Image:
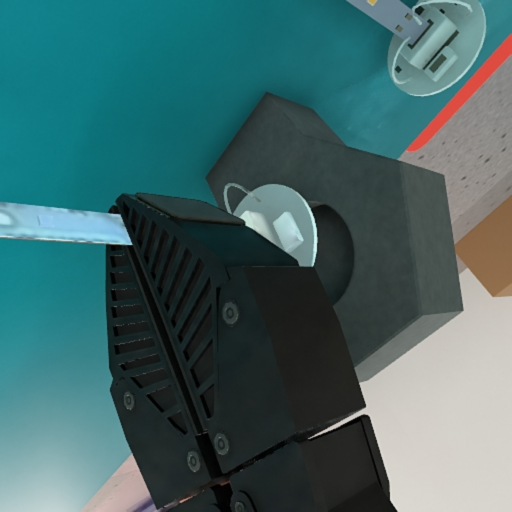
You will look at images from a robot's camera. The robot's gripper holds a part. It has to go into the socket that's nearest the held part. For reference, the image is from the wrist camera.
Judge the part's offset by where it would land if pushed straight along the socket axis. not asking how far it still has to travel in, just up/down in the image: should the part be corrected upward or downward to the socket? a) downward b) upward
a

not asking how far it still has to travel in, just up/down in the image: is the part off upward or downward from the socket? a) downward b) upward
b
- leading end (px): x=269, y=245
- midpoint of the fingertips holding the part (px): x=156, y=211
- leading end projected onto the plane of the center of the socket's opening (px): x=313, y=248
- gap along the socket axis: 24 mm
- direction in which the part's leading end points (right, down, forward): [0.70, 0.08, 0.71]
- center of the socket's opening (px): x=306, y=257

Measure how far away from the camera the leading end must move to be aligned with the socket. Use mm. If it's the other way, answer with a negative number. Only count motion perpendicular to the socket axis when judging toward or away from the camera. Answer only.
3

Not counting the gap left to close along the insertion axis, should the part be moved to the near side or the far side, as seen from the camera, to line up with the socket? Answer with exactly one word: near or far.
far
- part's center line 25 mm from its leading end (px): x=214, y=237
